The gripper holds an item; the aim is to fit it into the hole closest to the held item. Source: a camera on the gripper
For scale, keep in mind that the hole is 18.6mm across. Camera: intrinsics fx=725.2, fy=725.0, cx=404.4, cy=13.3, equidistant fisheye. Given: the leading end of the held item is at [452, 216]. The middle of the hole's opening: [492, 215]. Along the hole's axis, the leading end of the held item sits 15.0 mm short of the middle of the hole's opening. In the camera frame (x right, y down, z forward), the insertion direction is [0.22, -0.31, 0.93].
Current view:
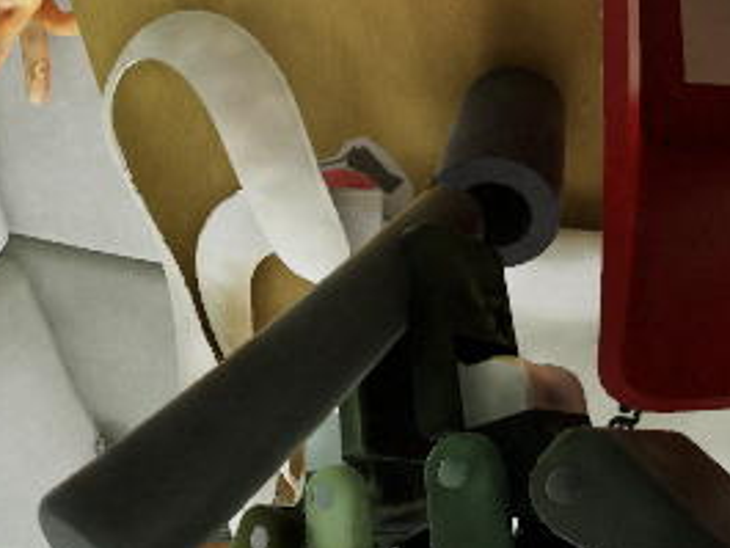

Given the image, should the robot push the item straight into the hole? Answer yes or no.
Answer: No. Tilt the item's rear end 13° to the right and 7° further from the camera, pivoting on its leading end. Move the item 0.87 cm to the right and 0.75 cm further from the camera. Then slide it straight in.
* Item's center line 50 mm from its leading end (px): [335, 333]
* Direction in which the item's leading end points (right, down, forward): [0.42, -0.13, 0.90]
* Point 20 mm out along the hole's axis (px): [481, 267]
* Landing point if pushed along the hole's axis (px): [462, 181]
